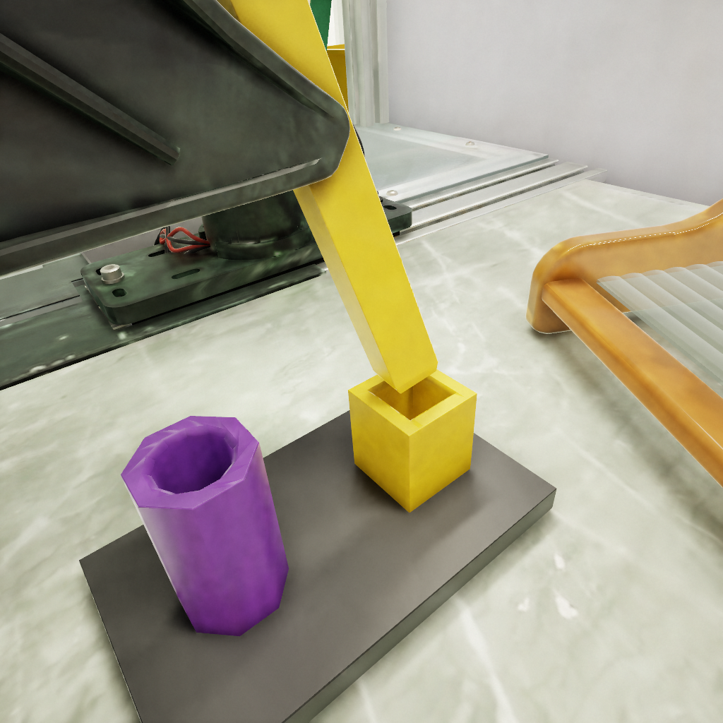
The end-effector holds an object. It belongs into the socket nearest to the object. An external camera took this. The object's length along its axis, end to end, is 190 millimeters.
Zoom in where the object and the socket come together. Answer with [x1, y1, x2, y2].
[280, 210, 520, 450]
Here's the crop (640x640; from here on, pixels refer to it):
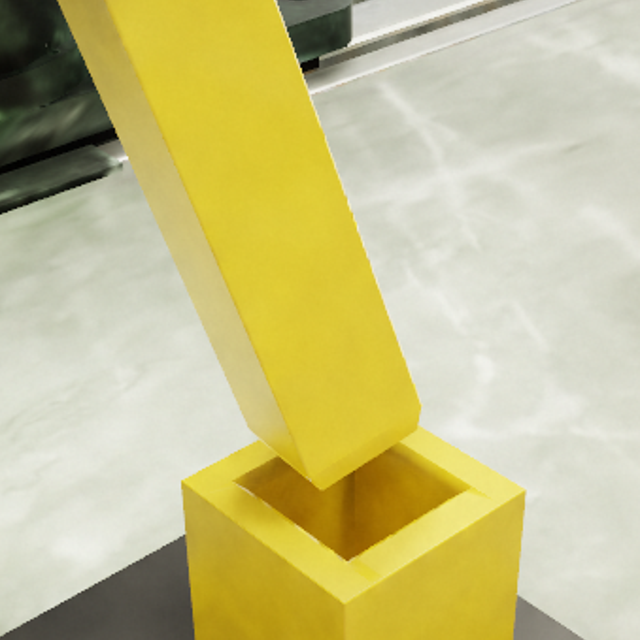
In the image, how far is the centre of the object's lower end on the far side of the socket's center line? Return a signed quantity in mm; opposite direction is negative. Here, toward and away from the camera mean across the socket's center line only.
1.8
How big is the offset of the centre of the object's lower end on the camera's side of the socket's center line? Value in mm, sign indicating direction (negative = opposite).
-1.8
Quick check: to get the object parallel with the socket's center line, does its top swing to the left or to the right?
Right
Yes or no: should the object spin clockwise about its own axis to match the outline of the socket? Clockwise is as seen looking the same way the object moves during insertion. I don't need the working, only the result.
No
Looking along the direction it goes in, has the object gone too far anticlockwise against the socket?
No
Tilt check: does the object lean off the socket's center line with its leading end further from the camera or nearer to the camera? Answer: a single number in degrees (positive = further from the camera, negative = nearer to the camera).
-1
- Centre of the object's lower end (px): (342, 439)
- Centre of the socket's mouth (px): (350, 483)
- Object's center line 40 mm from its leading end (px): (203, 97)
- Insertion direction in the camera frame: [0.06, 0.82, 0.57]
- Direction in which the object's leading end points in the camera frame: [0.36, 0.79, 0.50]
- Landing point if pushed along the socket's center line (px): (342, 473)
